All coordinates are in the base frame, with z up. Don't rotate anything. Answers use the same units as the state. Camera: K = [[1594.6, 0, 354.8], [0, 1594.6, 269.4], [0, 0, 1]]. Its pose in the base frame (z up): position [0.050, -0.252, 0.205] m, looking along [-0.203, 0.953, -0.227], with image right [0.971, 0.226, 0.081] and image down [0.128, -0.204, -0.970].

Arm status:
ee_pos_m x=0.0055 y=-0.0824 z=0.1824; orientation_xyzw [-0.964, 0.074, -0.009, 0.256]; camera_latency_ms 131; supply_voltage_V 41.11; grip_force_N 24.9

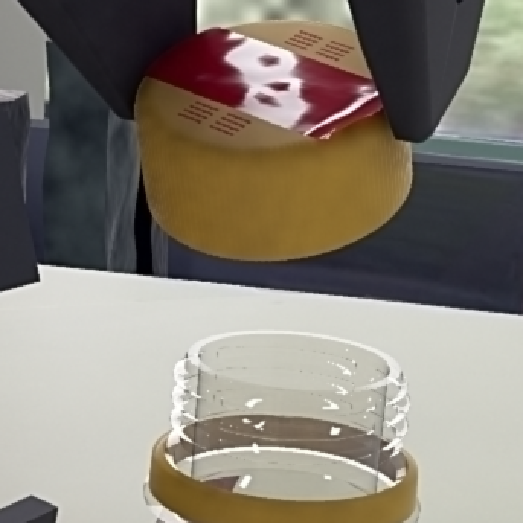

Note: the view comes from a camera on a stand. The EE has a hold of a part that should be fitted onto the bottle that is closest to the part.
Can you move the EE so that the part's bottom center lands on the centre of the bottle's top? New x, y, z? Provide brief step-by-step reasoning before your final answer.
Now at x=0.0055 y=-0.0824 z=0.1824
Move by x=0.0033 y=-0.0001 z=-0.0204
x: 0.0055 + 0.0033 = 0.0088
y: -0.0824 - 0.0001 = -0.0825
z: 0.1824 - 0.0204 = 0.1620
So: x=0.0088 y=-0.0825 z=0.1620

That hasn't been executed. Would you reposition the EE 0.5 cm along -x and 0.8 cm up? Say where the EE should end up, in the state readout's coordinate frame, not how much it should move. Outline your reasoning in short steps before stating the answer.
Now at x=0.0055 y=-0.0824 z=0.1824
Move by x=-0.0050 y=0.0000 z=0.0080
x: 0.0055 - 0.0050 = 0.0005
y: -0.0824 + 0.0000 = -0.0824
z: 0.1824 + 0.0080 = 0.1904
So: x=0.0005 y=-0.0824 z=0.1904
